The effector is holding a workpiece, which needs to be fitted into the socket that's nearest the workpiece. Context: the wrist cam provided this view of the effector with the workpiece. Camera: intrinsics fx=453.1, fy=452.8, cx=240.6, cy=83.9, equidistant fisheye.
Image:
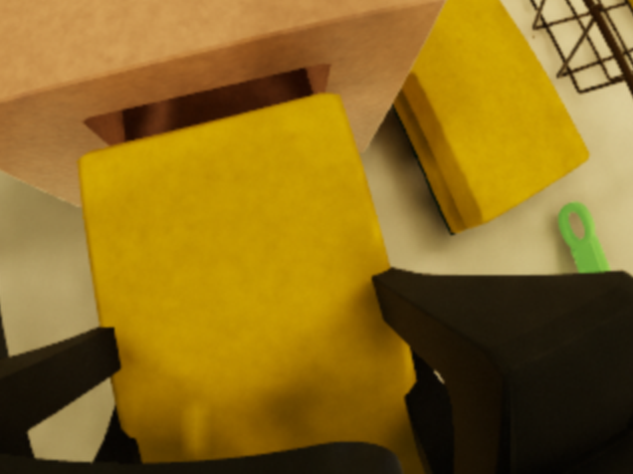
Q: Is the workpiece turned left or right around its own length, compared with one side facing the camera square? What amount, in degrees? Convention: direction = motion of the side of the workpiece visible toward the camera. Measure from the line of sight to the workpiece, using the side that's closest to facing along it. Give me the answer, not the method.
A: left, 9°
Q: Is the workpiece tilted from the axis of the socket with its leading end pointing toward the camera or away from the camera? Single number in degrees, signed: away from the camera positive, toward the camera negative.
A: -1
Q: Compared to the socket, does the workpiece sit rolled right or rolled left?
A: left
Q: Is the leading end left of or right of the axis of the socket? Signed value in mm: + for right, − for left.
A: -0.4
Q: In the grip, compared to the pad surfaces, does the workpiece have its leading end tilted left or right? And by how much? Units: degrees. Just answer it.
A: 0°
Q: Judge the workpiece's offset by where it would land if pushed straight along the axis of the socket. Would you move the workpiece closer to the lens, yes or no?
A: No
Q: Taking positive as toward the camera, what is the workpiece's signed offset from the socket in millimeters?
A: +6.0 mm
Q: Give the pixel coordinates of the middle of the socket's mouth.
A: [214, 120]
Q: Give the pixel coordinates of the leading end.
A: [218, 143]
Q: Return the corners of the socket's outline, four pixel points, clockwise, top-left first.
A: [79, 119], [331, 61], [319, 119], [129, 162]
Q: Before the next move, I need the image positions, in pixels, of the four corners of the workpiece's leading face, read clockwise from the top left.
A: [75, 151], [335, 84], [332, 133], [137, 182]
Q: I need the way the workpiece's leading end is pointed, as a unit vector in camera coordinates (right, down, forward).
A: [-0.21, -0.89, 0.41]
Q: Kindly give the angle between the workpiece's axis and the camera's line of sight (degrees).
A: 73°
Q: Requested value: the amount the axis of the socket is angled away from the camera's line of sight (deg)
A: 69°
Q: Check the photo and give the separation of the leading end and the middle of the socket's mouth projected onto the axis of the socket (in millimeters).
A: 8.9 mm
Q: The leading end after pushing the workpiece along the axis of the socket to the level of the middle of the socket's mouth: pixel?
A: [211, 112]
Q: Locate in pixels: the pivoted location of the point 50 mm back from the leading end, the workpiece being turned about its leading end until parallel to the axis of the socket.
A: [259, 332]
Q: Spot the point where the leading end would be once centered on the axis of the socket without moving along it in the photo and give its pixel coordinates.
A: [220, 149]
